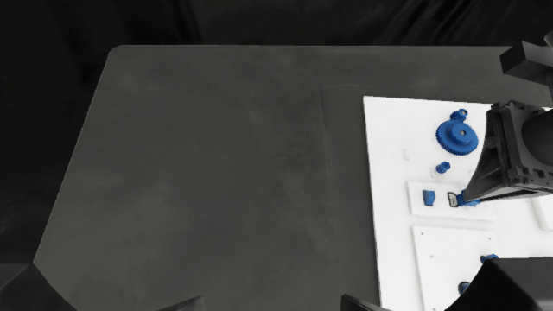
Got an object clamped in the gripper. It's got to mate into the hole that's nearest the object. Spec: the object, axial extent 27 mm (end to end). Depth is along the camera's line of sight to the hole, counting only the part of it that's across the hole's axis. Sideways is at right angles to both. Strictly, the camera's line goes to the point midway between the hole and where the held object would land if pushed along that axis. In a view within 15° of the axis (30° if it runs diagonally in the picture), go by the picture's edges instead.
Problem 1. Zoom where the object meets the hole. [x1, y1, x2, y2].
[390, 150, 490, 250]
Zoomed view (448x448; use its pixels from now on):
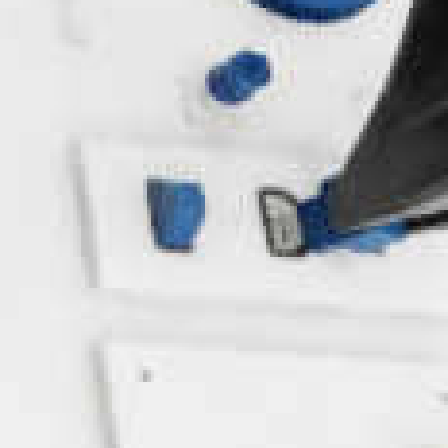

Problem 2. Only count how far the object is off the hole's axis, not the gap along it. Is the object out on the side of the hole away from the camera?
Yes

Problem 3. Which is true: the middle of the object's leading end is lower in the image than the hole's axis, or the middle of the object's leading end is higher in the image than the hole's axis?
lower

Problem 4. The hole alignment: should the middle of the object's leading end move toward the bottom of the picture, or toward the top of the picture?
up
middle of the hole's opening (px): [285, 223]
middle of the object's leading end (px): [311, 230]
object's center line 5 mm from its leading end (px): [324, 225]
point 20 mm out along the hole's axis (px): [323, 203]
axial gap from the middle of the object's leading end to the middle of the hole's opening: 1.6 mm
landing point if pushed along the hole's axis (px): [308, 232]
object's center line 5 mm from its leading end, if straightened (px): [321, 226]
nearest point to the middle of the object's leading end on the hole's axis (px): [288, 221]
